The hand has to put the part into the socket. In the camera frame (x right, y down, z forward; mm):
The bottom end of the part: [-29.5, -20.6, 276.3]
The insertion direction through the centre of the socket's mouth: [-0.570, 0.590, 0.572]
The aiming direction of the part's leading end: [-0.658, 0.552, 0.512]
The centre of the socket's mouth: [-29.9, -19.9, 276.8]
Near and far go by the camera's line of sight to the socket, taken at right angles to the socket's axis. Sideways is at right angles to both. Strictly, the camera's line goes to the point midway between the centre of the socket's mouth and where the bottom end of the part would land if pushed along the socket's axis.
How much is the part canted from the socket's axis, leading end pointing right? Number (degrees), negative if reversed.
-5.7
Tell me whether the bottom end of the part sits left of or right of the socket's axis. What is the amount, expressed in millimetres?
0.1 mm left
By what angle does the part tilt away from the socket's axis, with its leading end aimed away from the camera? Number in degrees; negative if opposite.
-3.1
